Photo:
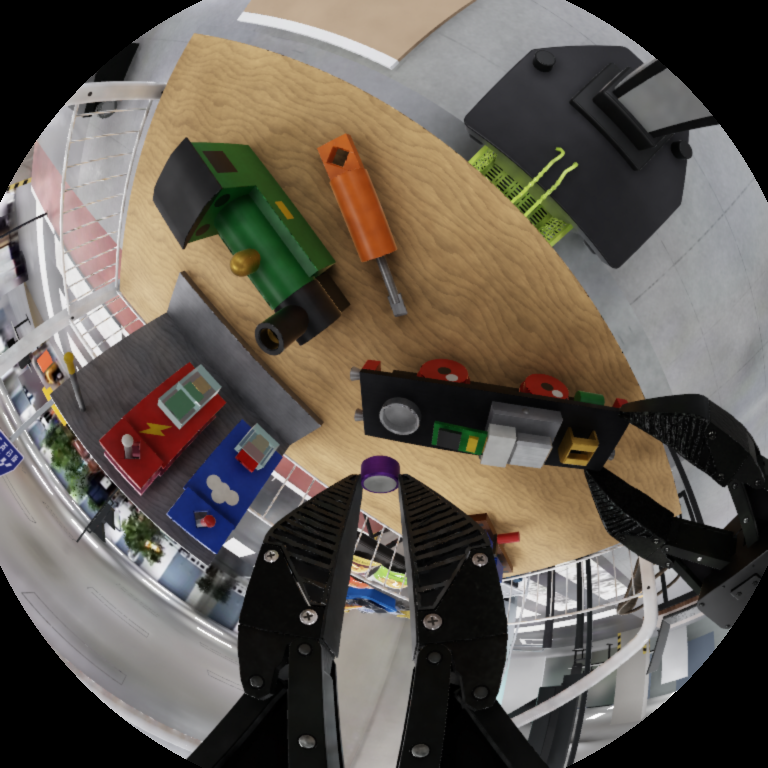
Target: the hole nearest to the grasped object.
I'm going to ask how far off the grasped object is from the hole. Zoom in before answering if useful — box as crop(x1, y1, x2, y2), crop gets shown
crop(330, 380, 460, 510)
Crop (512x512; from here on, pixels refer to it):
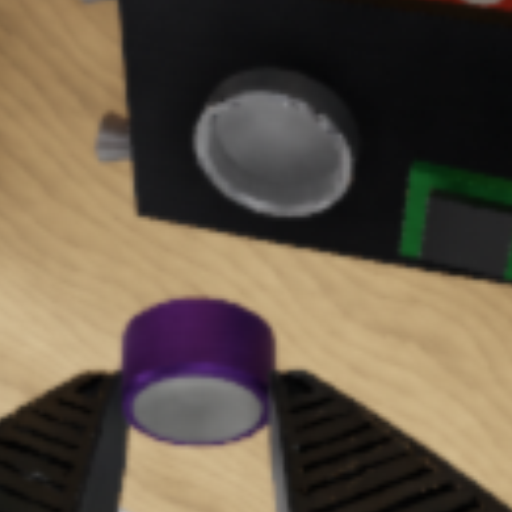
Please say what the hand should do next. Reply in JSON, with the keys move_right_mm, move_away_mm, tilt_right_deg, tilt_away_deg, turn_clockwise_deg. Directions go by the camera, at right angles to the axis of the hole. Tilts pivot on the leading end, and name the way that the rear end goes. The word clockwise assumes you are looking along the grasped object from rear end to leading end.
{"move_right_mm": 0.1, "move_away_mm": 2.0, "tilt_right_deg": -17, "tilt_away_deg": 0, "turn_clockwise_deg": 0}
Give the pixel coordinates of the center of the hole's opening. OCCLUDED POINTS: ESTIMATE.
(272, 157)
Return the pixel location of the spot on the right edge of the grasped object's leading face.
(272, 349)
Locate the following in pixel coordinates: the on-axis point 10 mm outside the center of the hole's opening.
(253, 205)
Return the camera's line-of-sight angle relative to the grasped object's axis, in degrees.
55°
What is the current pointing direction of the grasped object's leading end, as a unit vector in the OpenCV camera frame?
[0.01, -0.63, 0.77]
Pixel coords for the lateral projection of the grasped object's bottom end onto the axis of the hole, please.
(196, 348)
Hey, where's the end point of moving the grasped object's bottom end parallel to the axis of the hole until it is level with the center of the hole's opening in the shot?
(274, 147)
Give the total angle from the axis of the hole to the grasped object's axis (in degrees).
17°
